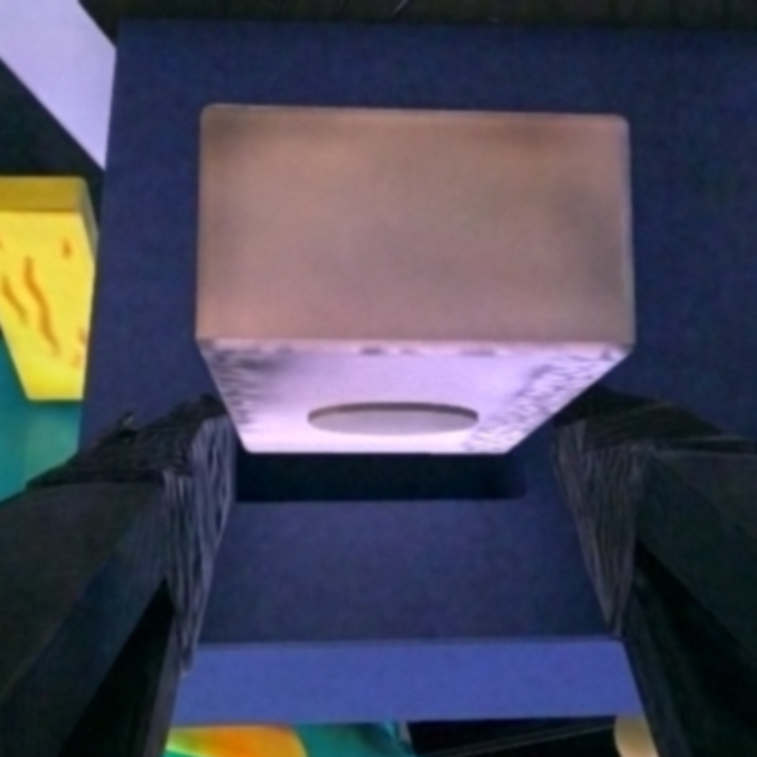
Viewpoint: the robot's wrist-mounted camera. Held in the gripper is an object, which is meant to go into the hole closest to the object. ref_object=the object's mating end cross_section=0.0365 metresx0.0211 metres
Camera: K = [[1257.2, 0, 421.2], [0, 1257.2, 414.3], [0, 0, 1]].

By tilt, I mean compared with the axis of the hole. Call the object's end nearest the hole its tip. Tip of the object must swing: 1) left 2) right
2

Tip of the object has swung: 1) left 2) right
1

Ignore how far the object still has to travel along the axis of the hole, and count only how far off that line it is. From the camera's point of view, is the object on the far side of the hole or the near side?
The far side

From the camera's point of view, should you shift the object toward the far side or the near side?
The near side

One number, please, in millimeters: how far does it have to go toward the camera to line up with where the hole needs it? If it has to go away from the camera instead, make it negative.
+3 mm

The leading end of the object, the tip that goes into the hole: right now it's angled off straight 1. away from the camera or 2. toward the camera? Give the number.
1

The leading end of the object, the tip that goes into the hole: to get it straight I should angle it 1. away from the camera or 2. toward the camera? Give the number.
2
